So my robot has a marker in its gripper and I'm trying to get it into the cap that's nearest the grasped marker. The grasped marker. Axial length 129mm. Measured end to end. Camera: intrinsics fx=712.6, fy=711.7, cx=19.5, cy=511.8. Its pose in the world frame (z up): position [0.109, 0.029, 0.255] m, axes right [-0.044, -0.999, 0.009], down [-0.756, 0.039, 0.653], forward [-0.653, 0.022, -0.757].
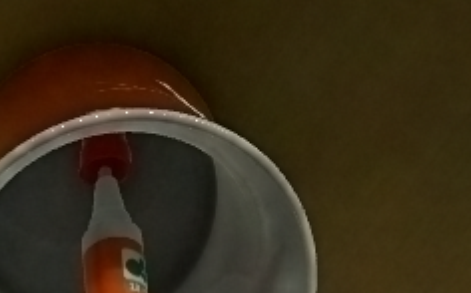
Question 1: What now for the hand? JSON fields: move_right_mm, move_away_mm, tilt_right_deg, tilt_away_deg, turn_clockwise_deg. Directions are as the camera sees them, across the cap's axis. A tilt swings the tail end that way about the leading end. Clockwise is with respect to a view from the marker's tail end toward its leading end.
{"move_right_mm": 0.3, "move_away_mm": 2.3, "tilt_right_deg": -2, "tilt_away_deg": 10, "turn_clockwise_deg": 0}
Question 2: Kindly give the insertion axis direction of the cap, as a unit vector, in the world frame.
[0.65, 0.00, -0.76]
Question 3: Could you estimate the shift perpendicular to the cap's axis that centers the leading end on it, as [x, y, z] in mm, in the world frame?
[-1.7, -0.6, -1.5]
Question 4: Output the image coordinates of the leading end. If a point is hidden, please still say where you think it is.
(104, 169)
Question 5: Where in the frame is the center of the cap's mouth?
(105, 171)
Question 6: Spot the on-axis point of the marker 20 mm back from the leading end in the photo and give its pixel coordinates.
(110, 226)
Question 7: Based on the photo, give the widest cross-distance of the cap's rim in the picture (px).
44
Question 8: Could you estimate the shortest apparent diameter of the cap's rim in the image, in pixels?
27
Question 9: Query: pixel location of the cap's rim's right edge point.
(128, 168)
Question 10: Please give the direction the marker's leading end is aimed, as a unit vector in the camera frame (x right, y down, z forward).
[-0.04, -0.95, 0.32]
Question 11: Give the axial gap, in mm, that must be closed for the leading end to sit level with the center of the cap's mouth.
1.0 mm
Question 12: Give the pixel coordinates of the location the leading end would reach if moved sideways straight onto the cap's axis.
(106, 174)
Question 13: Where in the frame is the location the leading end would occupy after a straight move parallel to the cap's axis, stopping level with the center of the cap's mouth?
(104, 166)
